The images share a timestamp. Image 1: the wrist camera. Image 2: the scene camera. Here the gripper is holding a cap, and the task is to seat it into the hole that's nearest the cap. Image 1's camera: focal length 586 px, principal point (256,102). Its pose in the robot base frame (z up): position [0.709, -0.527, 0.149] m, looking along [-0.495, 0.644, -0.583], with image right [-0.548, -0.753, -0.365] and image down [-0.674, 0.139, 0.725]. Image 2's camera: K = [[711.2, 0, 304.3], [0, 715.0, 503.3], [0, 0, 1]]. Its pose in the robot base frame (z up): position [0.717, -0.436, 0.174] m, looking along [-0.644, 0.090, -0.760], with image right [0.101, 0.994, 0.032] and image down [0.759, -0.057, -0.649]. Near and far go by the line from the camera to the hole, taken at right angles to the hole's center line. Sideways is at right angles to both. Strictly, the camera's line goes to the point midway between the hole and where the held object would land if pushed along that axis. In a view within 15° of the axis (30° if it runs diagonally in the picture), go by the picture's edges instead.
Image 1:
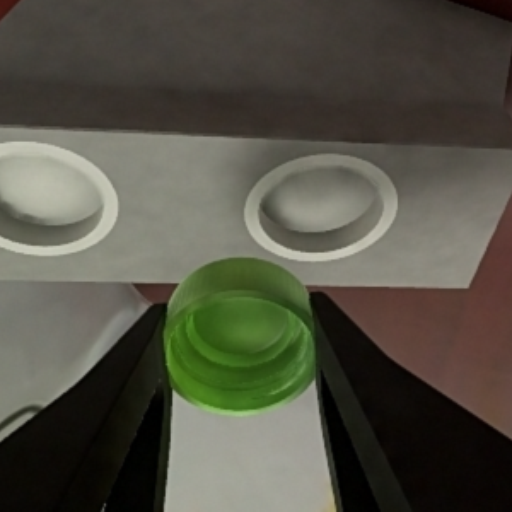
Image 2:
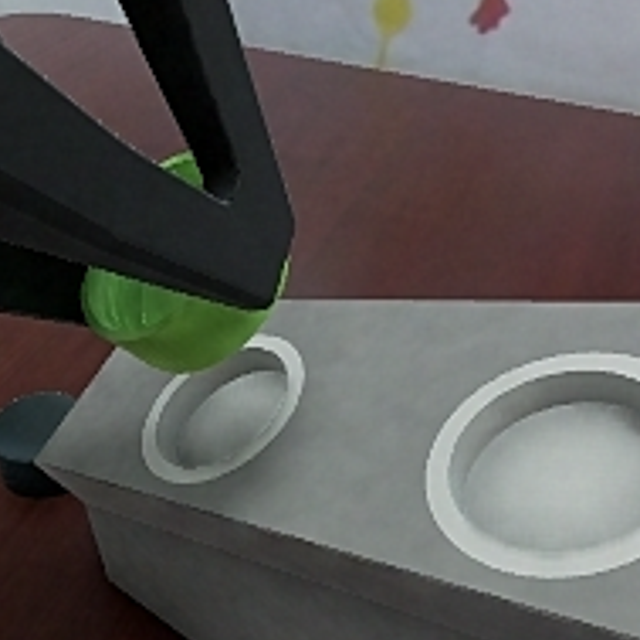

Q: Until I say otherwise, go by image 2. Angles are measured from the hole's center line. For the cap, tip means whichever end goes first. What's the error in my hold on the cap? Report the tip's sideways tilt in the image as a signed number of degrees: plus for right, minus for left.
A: 12°
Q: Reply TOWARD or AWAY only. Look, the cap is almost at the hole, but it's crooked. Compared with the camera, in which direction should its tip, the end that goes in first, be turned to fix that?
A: TOWARD
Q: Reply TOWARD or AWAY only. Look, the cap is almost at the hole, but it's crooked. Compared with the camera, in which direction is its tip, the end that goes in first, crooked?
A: AWAY
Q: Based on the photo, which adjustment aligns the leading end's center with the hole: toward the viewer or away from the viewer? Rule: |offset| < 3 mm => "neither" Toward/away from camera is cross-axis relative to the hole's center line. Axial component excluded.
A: Away
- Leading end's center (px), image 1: (240,312)
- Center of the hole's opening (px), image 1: (321,211)
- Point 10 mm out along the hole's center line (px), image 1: (327,241)
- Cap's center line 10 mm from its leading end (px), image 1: (241,346)
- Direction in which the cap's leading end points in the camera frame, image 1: [-0.04, -0.33, 0.94]
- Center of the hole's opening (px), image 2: (219,405)
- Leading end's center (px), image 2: (212,291)
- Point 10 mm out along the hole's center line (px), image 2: (190,372)
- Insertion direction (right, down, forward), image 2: [0.47, 0.54, 0.70]
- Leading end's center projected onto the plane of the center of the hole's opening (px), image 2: (301,410)
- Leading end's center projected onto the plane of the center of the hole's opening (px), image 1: (236,212)
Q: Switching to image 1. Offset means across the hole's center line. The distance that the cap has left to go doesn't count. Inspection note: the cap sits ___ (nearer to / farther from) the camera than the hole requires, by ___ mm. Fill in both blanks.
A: Nearer to, 3.1 mm
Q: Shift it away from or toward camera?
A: Away
